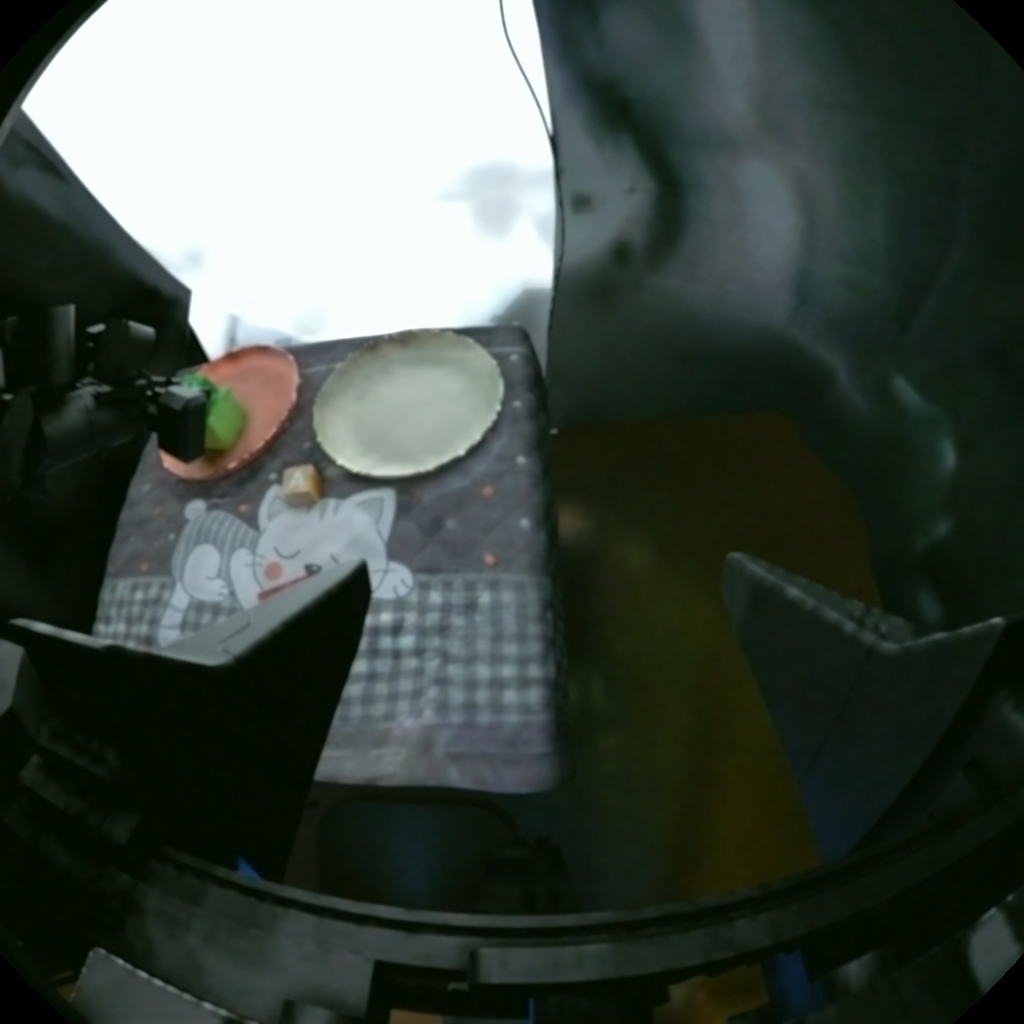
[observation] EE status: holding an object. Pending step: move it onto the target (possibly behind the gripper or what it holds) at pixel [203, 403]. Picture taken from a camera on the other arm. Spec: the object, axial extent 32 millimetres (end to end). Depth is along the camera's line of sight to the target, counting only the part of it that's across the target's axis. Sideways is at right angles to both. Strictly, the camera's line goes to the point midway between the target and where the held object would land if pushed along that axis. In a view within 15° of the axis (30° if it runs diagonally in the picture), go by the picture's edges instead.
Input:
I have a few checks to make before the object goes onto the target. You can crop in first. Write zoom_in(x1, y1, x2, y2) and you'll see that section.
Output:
zoom_in(160, 360, 260, 460)
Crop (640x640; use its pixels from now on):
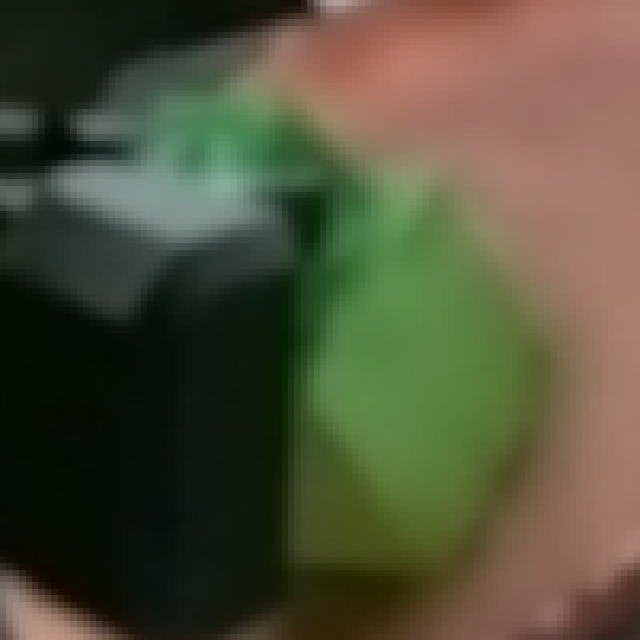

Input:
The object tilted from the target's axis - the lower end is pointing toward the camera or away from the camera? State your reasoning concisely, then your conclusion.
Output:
If it were straight, the object would be seen about 55° from end-on
It's seen about 46° from end-on
Its top leans 55 - 46 = 9° toward the camera, so its lower end points away from the camera
So: Away

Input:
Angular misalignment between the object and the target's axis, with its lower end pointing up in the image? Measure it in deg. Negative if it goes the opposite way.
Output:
6

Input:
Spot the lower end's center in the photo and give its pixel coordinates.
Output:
(282, 266)

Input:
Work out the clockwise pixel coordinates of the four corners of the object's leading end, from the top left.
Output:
(249, 183), (382, 188), (317, 353), (184, 344)

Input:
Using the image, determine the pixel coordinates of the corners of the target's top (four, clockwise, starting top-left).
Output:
(246, 171), (438, 170), (310, 400), (119, 391)

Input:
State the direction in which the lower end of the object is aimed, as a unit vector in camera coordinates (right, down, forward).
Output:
[-0.03, 0.28, 0.96]

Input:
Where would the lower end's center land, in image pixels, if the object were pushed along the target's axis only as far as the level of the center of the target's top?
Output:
(297, 286)
